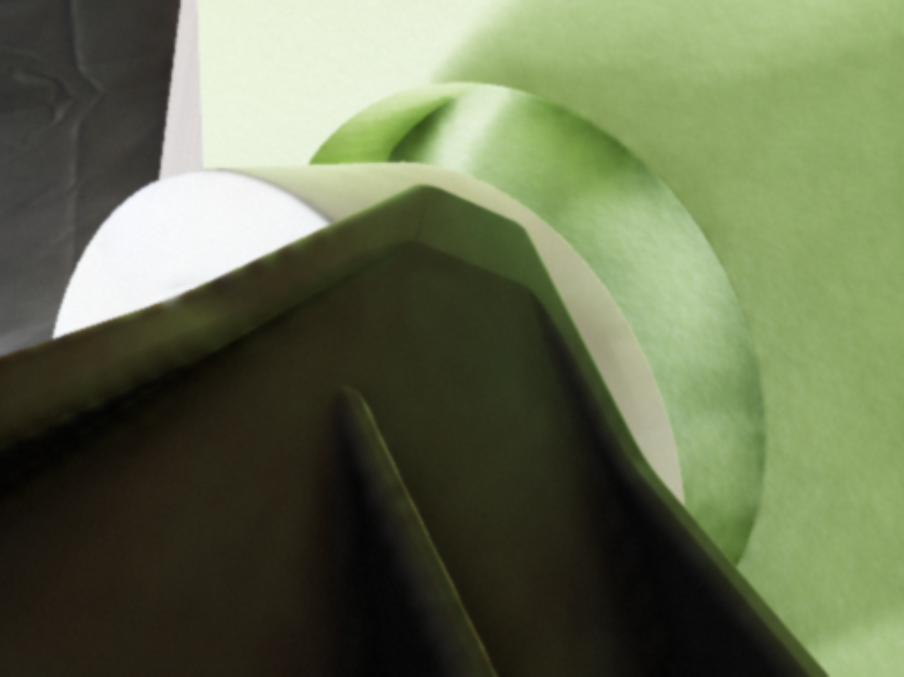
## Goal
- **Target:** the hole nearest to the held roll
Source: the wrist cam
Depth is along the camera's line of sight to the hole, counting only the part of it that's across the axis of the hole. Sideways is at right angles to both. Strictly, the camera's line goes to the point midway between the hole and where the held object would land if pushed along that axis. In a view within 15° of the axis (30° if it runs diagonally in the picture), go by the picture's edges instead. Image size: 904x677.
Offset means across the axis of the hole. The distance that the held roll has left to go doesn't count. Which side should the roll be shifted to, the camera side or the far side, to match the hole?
The camera side, 7 mm.
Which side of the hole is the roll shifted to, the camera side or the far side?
The far side, 7 mm.
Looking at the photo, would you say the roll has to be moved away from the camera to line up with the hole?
No
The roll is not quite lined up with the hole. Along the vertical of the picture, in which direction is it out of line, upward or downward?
Downward
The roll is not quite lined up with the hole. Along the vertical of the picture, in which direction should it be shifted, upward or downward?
Upward
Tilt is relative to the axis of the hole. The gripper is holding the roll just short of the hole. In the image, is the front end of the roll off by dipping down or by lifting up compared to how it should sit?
down
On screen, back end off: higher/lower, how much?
Higher, 4°
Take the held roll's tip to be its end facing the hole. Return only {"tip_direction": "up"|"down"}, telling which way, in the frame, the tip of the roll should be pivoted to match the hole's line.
{"tip_direction": "up"}
